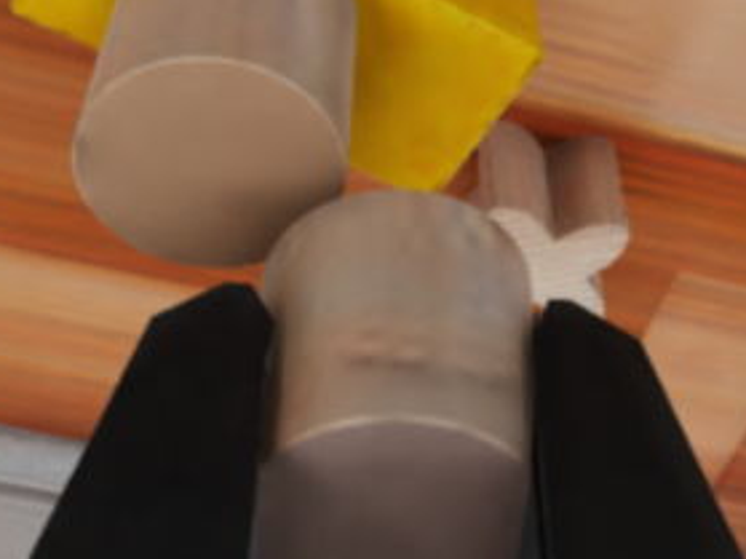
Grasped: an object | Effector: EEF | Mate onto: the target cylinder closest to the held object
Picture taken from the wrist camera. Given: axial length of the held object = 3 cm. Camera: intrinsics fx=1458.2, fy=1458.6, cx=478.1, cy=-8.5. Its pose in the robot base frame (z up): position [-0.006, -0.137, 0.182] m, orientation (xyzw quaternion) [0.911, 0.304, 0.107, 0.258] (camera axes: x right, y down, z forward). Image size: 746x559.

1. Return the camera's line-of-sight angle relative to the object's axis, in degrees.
45
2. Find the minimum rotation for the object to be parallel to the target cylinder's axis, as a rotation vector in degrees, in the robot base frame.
[-1, 0, 0]
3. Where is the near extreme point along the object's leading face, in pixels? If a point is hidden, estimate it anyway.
(411, 185)
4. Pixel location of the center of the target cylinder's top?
(209, 170)
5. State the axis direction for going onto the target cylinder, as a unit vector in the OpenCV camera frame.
[-0.04, -0.54, 0.84]
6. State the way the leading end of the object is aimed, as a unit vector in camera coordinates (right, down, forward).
[-0.03, -0.55, 0.84]
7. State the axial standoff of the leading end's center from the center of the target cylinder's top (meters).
0.003
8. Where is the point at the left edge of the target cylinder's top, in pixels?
(69, 159)
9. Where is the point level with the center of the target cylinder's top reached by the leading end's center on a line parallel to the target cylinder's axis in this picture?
(397, 267)
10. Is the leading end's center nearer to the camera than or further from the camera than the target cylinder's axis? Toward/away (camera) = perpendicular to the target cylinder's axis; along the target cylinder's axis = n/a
Further
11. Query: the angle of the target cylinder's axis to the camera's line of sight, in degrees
40
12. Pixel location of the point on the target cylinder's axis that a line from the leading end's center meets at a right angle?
(206, 189)
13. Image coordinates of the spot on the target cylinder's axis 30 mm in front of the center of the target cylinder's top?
(169, 389)
